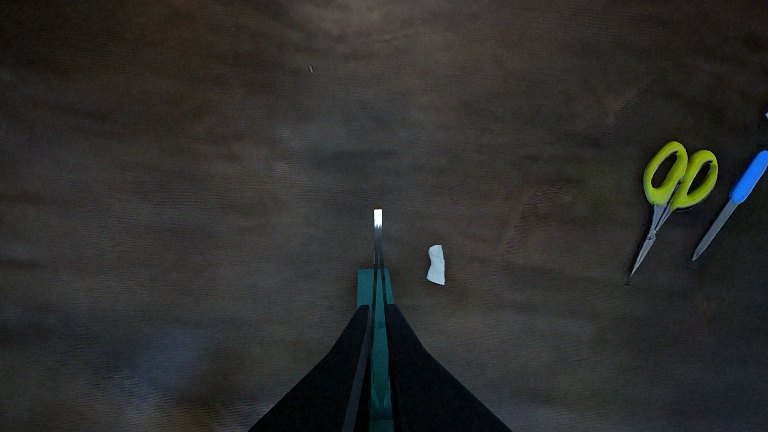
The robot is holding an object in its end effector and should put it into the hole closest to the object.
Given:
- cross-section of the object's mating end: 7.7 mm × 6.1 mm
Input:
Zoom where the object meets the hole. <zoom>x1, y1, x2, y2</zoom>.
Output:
<zoom>300, 292, 440, 432</zoom>
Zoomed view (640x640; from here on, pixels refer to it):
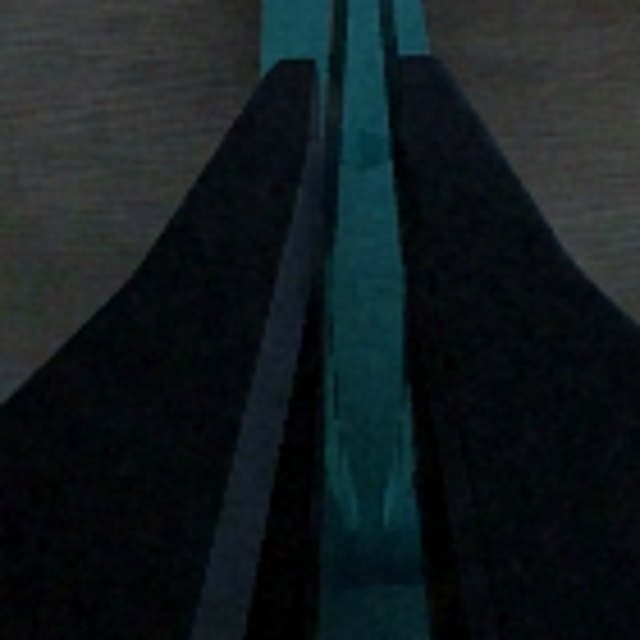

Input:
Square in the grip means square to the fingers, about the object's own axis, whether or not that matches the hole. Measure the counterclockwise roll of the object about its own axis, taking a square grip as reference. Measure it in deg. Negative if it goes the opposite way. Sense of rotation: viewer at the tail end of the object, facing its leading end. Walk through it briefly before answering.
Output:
Across its leading end, its midline runs from (343, 517) to (399, 515)
Square in the fingers, that would run from (343, 516) to (399, 515)
So it's rolled about 1° counterclockwise
Final answer: 1

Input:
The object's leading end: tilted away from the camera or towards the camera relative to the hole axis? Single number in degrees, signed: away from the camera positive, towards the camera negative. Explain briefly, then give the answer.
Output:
If it were straight, the object would be seen about 42° from end-on
It's seen about 35° from end-on
Its tail end leans 42 - 35 = 7° towards the camera, so its leading end points away from the camera
Final answer: 7

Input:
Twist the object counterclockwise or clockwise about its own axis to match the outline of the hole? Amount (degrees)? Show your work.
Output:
Across its leading end, its midline runs from (343, 517) to (399, 515)
Matched to the hole, that would run from (343, 518) to (399, 514)
So it's rolled about 2° clockwise
Final answer: Counterclockwise, 2 deg

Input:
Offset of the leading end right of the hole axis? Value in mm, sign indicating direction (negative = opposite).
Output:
-1.7

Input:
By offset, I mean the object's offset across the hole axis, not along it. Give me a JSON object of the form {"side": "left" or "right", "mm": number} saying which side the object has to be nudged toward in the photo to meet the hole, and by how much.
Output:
{"side": "right", "mm": 1.7}

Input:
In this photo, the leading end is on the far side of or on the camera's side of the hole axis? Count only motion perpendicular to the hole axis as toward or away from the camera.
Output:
Camera's side

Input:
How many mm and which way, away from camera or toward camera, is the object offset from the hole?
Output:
4.1 mm toward the camera.

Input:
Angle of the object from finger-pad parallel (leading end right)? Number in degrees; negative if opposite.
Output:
-1

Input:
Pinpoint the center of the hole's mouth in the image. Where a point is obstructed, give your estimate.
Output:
(391, 541)

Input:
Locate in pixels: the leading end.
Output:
(371, 516)

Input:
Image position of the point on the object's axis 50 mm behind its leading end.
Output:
(361, 37)

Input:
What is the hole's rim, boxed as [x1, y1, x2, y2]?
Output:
[331, 496, 454, 588]

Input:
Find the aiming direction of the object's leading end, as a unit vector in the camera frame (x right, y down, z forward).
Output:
[0.01, 0.91, 0.42]

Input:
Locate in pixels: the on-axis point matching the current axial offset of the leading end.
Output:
(390, 475)

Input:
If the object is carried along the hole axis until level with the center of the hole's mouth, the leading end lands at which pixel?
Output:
(372, 583)

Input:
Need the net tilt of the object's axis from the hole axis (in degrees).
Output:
7 deg
